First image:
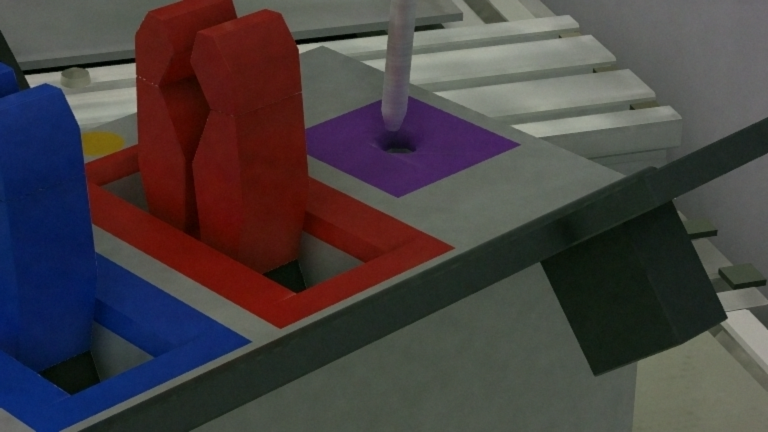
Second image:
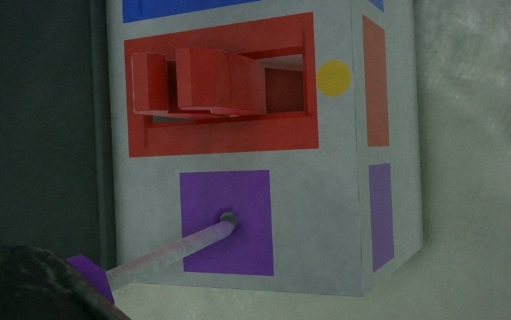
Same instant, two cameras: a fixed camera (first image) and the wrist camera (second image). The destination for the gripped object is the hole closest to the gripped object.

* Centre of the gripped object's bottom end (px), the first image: (392, 129)
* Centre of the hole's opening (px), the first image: (399, 142)
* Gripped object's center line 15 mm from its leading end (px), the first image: (398, 57)
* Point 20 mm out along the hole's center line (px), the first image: (401, 48)
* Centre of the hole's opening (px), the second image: (224, 222)
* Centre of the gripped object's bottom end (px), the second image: (230, 226)
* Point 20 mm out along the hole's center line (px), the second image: (193, 230)
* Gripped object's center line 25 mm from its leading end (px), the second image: (190, 244)
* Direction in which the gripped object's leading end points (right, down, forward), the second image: [0.43, -0.12, 0.90]
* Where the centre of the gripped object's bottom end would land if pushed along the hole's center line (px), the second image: (232, 225)
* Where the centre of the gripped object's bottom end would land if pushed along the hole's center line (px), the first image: (392, 136)
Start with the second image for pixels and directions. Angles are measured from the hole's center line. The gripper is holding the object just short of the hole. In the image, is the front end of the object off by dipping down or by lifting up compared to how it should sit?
up
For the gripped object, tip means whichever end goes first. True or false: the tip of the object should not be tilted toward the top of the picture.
True
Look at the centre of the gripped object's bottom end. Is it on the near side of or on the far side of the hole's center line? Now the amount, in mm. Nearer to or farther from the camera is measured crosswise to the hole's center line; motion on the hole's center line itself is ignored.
2.6 mm to the near side
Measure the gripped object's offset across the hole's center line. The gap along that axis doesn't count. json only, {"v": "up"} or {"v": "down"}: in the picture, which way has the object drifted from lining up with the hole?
{"v": "down"}
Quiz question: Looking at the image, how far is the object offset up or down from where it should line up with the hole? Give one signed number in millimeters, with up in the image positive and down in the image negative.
-1.5 mm
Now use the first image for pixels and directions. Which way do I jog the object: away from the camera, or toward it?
toward
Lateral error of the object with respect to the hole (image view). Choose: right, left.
Left
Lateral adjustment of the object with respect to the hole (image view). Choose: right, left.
Right
